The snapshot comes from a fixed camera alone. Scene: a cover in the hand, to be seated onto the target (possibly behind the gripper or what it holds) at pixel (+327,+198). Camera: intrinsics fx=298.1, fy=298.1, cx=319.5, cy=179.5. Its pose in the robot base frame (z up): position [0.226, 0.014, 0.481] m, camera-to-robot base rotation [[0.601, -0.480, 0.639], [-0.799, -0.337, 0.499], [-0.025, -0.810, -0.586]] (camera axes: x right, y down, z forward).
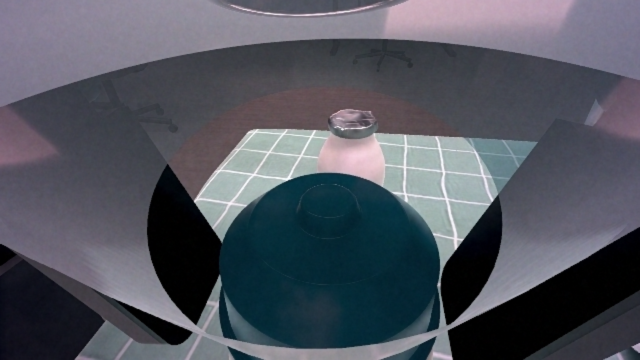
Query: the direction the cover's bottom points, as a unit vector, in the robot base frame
[0.17, 0.12, -0.98]
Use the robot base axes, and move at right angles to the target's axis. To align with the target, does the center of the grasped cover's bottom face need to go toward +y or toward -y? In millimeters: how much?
+y, 3.1 mm
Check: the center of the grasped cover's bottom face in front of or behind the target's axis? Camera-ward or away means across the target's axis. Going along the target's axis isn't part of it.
in front
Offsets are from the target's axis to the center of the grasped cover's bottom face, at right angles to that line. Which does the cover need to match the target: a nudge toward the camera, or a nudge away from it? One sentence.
It needs a nudge away from the camera.
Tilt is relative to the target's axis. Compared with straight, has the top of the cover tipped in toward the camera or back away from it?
It has tipped 12 degrees in toward the camera.
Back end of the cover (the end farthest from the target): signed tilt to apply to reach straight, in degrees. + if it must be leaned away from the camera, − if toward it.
12°
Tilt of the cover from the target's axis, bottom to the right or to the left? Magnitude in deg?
0 deg
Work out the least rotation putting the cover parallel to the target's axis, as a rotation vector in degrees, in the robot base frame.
[-7, 10, 0]
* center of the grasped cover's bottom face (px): [322, 175]
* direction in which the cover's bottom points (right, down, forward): [0.03, 0.67, 0.74]
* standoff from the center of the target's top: 9.7 mm
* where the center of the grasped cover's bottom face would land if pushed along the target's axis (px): [323, 223]
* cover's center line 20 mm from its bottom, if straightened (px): [318, 19]
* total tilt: 12 deg
